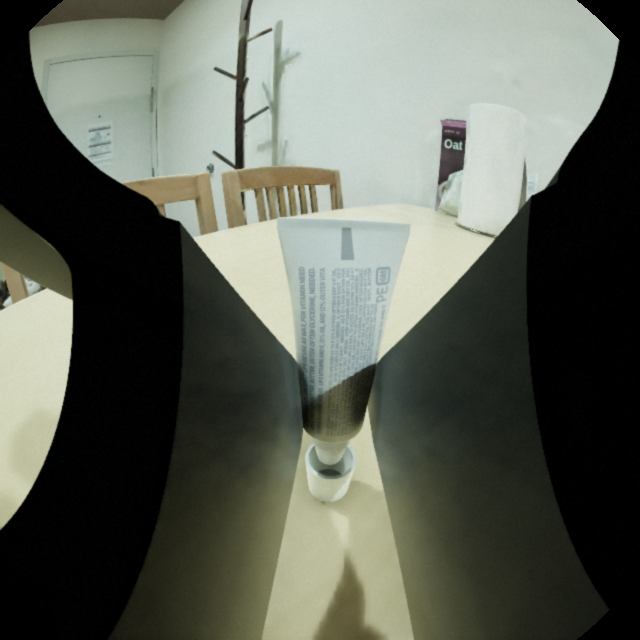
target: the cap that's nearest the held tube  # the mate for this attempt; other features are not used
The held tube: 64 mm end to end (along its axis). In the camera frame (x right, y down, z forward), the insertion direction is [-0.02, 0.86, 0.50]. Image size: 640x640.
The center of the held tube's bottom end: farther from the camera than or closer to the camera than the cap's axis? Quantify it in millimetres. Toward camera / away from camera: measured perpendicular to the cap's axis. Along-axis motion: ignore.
closer, 0.2 mm
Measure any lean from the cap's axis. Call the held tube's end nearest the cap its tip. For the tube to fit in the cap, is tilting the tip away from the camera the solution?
Yes
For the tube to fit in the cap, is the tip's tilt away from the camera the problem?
No
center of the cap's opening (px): [330, 457]
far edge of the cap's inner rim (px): [332, 440]
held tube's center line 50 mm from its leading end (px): [342, 291]
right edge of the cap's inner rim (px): [352, 459]
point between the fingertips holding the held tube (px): [333, 387]
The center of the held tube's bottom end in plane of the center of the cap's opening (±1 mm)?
yes
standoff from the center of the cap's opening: 0.9 mm
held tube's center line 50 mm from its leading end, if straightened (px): [342, 299]
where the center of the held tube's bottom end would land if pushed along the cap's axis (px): [329, 458]
